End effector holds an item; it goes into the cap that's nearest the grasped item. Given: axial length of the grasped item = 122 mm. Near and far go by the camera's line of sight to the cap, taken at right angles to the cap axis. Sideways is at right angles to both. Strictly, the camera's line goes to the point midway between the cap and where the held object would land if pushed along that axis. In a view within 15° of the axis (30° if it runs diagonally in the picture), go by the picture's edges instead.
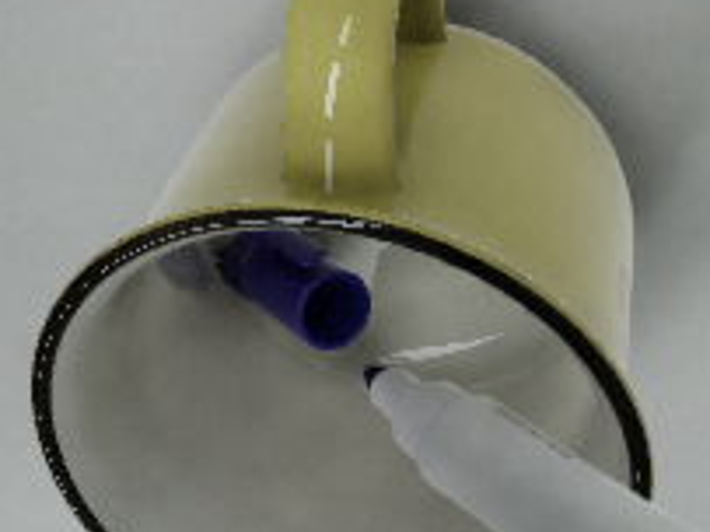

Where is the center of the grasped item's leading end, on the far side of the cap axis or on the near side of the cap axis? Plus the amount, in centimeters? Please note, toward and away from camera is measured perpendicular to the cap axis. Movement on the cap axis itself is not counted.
0.68 cm to the near side
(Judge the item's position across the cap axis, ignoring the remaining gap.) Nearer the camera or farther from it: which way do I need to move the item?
Farther from it.
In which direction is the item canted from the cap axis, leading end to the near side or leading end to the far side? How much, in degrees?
1 degree to the far side
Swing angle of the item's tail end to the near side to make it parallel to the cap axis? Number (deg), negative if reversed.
-1
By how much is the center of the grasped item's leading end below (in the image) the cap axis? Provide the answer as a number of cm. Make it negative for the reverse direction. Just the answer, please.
0.51
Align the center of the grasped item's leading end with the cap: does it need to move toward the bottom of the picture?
no
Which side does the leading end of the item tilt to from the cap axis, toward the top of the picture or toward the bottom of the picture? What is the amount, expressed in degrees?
1 degree up
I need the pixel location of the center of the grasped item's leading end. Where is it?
[367, 370]
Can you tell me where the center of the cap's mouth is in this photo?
[334, 311]
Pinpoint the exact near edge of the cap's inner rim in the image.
[309, 293]
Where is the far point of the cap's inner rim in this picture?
[358, 328]
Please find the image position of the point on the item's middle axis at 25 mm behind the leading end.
[449, 432]
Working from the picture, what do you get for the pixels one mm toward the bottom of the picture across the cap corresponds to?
5.4
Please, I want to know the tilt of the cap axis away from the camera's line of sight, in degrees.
35
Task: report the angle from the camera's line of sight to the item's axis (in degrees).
37
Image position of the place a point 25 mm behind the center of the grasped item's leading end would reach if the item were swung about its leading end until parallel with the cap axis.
[454, 431]
